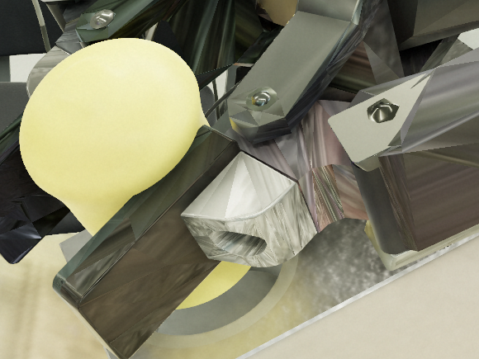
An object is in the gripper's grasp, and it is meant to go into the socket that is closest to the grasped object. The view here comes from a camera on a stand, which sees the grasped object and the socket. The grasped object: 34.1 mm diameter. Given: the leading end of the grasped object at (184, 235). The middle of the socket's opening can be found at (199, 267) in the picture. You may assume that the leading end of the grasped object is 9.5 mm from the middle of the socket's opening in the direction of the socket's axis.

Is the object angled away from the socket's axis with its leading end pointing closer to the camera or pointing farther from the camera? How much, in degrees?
Farther, 11°

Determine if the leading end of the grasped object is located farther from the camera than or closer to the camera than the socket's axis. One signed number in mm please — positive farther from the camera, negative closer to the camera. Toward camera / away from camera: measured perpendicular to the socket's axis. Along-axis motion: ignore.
0

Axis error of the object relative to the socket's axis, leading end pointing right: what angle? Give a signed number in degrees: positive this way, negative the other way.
5

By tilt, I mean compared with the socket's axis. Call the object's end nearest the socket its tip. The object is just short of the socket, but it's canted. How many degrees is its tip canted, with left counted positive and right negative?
-5°
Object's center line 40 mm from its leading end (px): (105, 115)
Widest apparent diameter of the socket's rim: 170 px
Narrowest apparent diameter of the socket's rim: 118 px
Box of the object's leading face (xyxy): [107, 165, 266, 311]
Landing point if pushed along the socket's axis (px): (199, 265)
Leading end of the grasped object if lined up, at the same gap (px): (185, 236)
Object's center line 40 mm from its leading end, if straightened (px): (111, 82)
